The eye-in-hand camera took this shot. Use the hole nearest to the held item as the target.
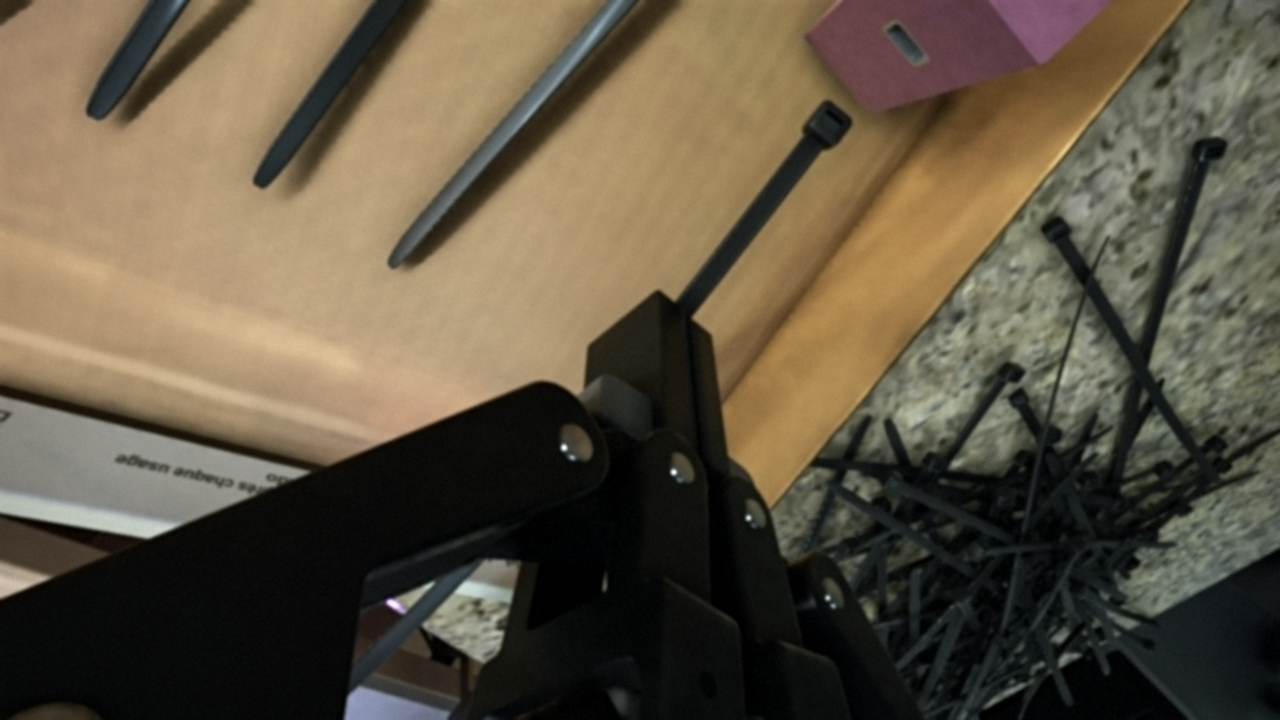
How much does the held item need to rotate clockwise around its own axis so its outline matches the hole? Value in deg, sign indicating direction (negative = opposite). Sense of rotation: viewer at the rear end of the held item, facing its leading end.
4
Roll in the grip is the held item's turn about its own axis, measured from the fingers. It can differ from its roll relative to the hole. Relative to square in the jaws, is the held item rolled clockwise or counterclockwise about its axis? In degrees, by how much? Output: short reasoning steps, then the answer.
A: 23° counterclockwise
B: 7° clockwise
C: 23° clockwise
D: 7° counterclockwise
Across its leading end, its midline runs from (824, 98) to (852, 123)
Square in the fingers, that would run from (827, 97) to (849, 124)
So it's rolled about 23° counterclockwise
Answer: A
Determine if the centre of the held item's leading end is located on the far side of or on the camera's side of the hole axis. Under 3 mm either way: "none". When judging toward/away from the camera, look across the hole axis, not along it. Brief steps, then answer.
Leading end at (838, 111), hole at (905, 44)
Gap along the axis ≈ 16.8 mm
Pushed straight in, it lands at (908, 41)
Its miss has a component of 3.7 px towards the camera
Scale that way ≈ 2.3 px/mm
Offset = 3.7 / 2.3 = 1.6 mm
Answer: none
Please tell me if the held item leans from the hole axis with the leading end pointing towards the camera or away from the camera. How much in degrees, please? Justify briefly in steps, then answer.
Leading end at (838, 111)
50 mm back along its center line: (668, 309)
If it were straight, that would be at (655, 294)
The difference has a component of 2.3 px towards the camera
At about 0.64 px/mm, that's 2.3 / 0.64 = 3.6 mm
Its rear end leans asin(3.6 / 50) = 4° that way, so its leading end points away from the camera
Answer: Away, 4°
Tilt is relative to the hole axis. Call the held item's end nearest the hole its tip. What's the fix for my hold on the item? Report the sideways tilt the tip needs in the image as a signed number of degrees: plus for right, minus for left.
5°
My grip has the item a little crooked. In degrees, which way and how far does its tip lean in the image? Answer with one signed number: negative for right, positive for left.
5°
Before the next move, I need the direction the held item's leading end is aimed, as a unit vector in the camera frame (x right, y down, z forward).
[0.64, -0.75, -0.16]
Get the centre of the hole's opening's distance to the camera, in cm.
14.0 cm
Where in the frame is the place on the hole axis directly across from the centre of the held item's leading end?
(837, 112)
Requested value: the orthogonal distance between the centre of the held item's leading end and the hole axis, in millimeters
1.6 mm
